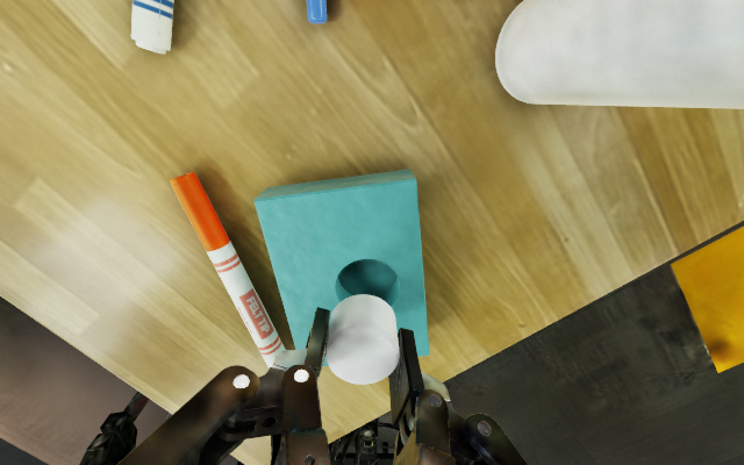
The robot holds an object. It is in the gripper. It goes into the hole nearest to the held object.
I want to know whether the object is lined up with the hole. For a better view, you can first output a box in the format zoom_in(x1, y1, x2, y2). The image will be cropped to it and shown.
zoom_in(260, 230, 420, 390)
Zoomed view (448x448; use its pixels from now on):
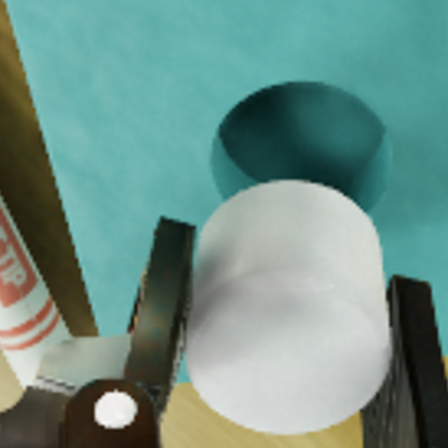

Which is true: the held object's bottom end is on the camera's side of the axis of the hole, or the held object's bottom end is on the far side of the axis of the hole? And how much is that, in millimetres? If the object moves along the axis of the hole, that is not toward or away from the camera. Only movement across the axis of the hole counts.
9.9 mm to the far side

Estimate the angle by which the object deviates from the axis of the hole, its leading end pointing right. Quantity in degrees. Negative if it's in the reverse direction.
-1

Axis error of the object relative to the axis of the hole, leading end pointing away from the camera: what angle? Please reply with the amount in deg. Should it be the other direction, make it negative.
0

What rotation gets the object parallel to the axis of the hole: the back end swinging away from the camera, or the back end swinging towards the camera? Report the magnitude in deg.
0°

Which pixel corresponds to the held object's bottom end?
(288, 257)

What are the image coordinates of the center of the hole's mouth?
(301, 162)

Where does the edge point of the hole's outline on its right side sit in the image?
(392, 163)

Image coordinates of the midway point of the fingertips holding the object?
(285, 295)

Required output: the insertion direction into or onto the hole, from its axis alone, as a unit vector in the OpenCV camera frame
[-0.01, -0.39, 0.92]

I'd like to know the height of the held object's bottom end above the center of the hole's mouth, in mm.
17.4

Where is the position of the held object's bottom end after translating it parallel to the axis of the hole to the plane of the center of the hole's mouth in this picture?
(290, 203)

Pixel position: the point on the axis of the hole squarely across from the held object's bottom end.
(301, 214)
